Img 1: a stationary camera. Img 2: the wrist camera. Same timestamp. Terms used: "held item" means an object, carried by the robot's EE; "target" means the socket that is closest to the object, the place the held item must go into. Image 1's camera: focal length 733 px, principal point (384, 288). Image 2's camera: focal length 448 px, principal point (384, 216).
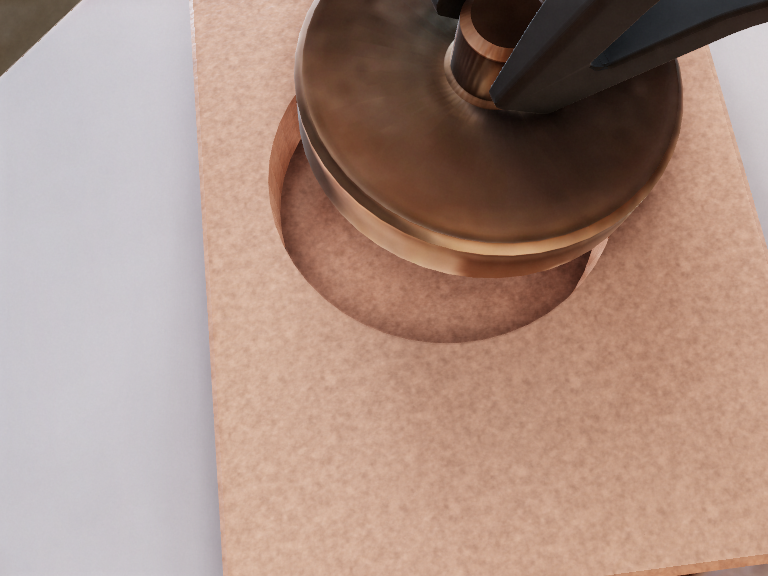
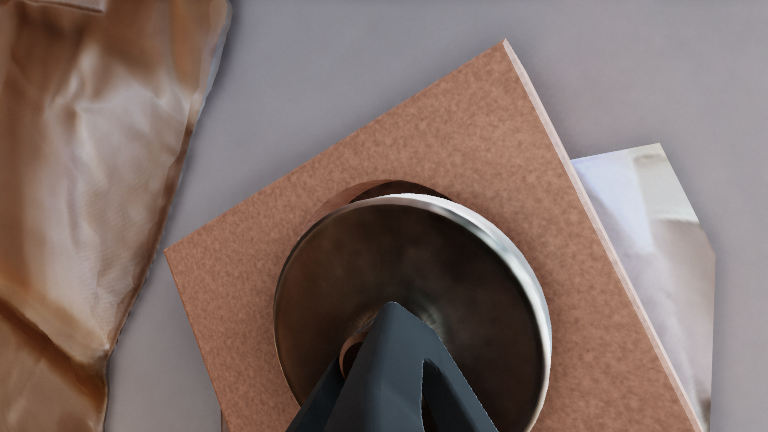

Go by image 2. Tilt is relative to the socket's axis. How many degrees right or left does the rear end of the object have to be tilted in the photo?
3° left.

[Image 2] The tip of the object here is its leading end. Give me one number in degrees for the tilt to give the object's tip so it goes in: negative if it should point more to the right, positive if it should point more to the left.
-3°

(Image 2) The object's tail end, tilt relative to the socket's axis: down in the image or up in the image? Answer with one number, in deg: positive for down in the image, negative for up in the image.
3

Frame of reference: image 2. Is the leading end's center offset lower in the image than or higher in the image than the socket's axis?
lower

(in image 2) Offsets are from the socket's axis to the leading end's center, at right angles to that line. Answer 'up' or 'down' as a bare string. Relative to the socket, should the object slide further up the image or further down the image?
up
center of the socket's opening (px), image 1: (442, 172)
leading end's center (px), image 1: (478, 110)
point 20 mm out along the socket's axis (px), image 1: (450, 122)
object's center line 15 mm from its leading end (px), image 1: (493, 63)
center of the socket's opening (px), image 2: (387, 300)
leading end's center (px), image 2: (411, 324)
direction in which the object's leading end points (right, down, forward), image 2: [0.38, -0.11, 0.92]
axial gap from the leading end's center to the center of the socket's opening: 7.9 mm
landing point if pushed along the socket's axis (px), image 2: (421, 316)
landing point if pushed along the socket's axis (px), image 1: (473, 131)

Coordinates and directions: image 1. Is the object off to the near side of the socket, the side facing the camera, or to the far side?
far

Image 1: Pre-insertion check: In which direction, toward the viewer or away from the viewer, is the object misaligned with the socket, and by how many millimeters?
Away from the viewer, 10.2 mm
